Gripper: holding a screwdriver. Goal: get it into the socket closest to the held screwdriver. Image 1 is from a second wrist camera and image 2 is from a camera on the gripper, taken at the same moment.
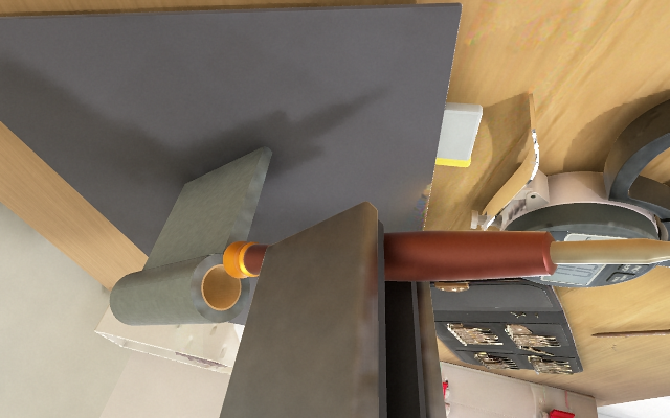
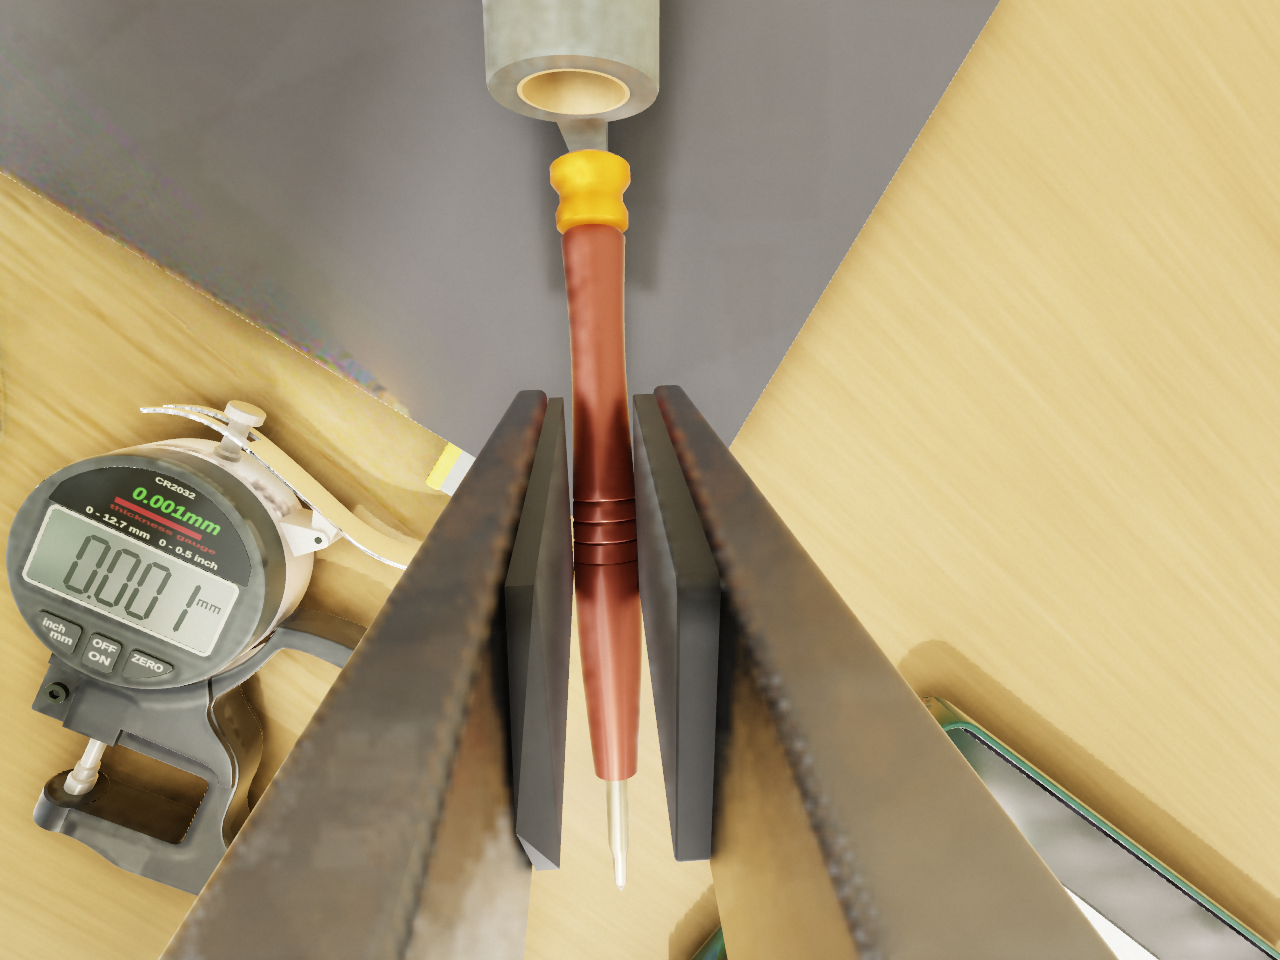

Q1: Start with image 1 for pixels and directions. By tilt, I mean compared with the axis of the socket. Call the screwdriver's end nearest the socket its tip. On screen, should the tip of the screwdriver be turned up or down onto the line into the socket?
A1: down
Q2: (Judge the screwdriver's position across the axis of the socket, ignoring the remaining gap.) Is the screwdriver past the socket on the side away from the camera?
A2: Yes
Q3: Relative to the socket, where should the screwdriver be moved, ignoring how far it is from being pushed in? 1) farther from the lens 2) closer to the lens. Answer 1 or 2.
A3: 2
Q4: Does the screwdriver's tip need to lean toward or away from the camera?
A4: It needs to lean toward the camera.
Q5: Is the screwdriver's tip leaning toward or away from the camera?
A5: It's leaning away from the camera.
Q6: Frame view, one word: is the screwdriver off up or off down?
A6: up
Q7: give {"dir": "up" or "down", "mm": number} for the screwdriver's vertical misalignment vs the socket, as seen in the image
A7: {"dir": "up", "mm": 8}
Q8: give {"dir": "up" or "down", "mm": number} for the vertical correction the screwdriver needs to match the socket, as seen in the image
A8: {"dir": "down", "mm": 8}
